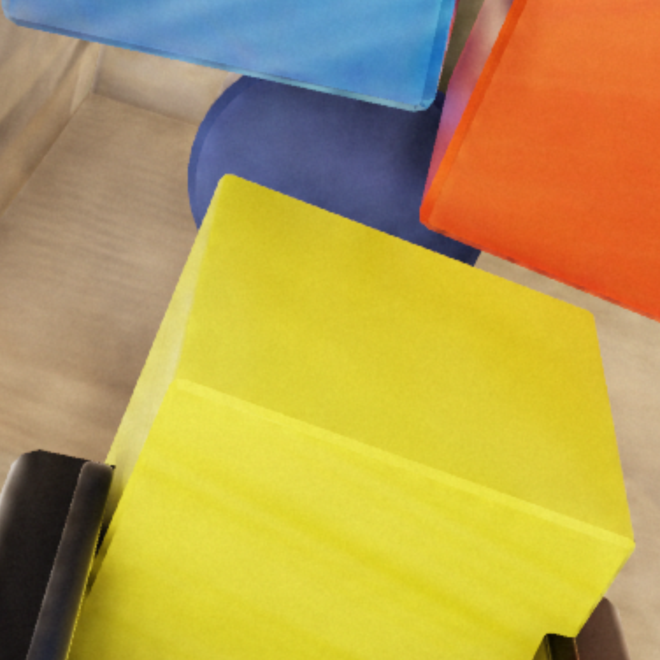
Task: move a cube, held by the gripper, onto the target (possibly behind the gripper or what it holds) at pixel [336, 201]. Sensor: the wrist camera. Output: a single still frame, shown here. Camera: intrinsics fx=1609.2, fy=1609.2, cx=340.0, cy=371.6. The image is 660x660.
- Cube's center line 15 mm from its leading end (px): [328, 515]
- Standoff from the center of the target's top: 31.6 mm
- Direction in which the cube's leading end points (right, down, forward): [0.05, -0.55, 0.83]
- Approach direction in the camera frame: [0.14, -0.53, 0.84]

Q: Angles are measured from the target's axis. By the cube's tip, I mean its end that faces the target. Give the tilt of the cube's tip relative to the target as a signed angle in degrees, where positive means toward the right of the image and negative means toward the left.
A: -6°

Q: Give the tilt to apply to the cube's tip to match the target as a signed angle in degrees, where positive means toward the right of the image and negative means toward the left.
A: +6°

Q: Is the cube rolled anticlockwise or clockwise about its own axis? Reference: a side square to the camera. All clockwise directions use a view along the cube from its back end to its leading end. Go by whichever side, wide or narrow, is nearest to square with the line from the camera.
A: Clockwise
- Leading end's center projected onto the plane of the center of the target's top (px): [388, 211]
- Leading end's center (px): [338, 393]
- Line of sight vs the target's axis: 27°
